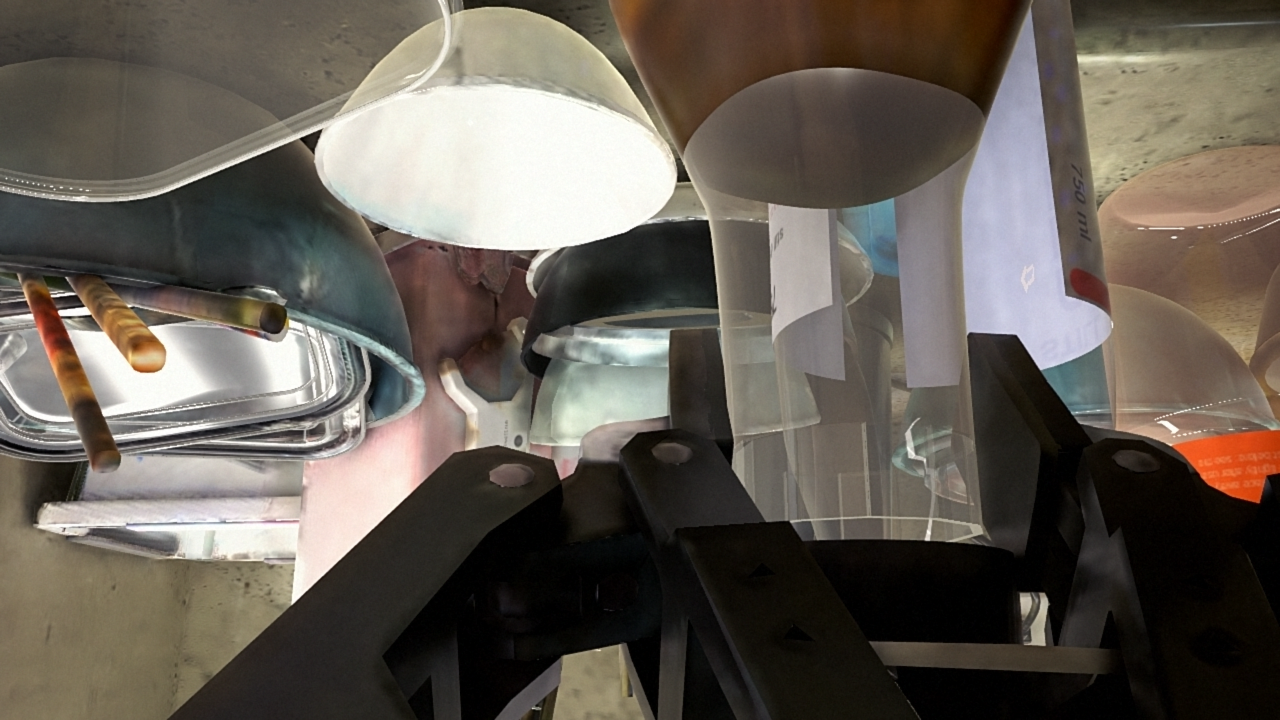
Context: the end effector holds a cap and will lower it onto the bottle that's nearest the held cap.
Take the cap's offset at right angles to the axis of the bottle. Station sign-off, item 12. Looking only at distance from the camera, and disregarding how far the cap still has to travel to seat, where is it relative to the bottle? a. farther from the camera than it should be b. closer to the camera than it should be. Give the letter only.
b
